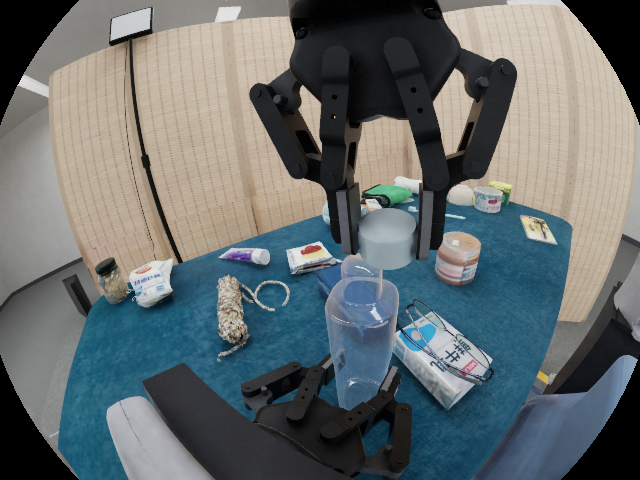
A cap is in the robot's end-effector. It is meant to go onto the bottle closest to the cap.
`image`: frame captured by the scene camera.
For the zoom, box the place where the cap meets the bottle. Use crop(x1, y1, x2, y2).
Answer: crop(310, 170, 460, 320)
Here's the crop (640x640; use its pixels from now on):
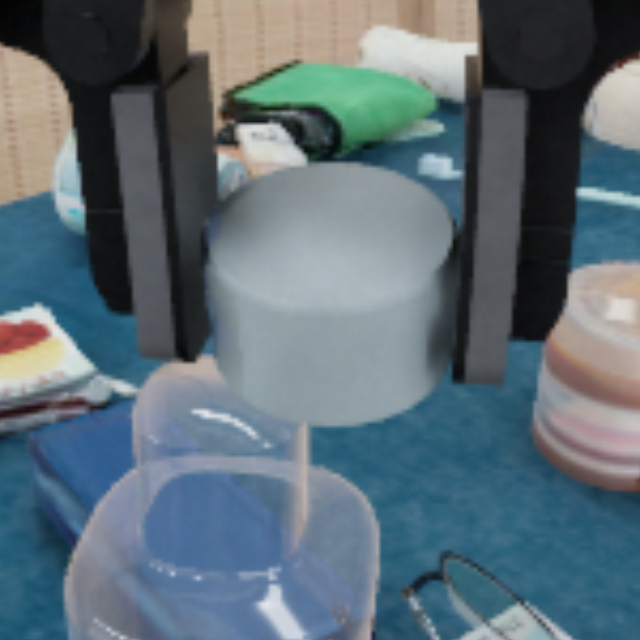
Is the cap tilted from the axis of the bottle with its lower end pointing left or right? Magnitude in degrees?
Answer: 2° right
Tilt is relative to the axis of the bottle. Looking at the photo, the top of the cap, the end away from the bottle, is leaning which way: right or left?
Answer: left
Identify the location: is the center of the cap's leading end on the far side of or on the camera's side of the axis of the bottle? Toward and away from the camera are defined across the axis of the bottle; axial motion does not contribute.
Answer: camera's side
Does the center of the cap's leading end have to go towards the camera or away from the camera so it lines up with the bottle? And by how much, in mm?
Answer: 2.3 mm away
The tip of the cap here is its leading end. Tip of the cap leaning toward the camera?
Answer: No
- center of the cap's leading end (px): (332, 337)
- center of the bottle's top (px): (221, 399)
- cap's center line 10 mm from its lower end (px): (331, 279)
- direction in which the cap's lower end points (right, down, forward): [0.19, 0.79, 0.58]
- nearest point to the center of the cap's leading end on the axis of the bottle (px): (218, 332)
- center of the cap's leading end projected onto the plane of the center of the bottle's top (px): (331, 406)
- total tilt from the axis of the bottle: 11°
